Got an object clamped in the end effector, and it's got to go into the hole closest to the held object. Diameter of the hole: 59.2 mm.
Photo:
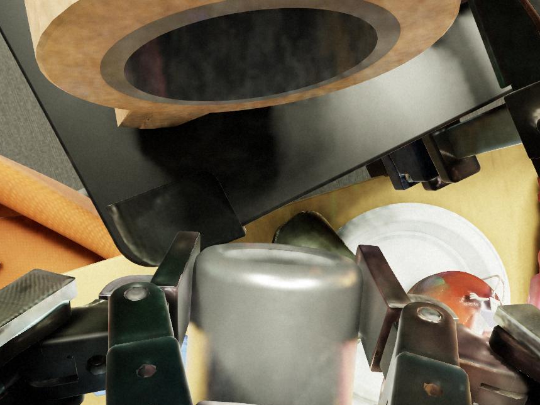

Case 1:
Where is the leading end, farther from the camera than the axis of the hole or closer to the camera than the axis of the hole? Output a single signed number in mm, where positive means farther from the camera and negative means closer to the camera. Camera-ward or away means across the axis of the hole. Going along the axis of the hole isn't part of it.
23.4
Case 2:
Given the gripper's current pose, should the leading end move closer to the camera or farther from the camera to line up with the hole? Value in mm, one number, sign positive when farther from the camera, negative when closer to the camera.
-23.4
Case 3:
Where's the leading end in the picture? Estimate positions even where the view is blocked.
[279, 252]
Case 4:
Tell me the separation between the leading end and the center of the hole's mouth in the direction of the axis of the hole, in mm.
49.2
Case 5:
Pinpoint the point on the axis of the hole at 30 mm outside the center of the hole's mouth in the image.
[268, 191]
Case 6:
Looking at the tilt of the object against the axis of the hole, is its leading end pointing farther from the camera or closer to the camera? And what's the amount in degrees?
1° closer
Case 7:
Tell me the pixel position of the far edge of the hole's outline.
[256, 97]
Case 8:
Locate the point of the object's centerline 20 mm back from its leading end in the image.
[274, 313]
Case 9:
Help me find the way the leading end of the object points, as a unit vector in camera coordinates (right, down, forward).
[0.08, -0.99, -0.13]
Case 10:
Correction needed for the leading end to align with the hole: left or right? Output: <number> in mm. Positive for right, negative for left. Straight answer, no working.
-0.7
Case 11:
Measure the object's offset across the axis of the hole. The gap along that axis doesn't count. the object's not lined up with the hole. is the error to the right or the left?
to the right
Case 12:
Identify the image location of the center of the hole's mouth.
[251, 67]
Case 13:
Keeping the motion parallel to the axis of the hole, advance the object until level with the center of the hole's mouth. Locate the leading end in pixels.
[257, 92]
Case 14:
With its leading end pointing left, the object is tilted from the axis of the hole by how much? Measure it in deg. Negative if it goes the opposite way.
-12
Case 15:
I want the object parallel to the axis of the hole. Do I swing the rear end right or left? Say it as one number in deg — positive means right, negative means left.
12
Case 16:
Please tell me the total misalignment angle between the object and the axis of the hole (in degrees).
12
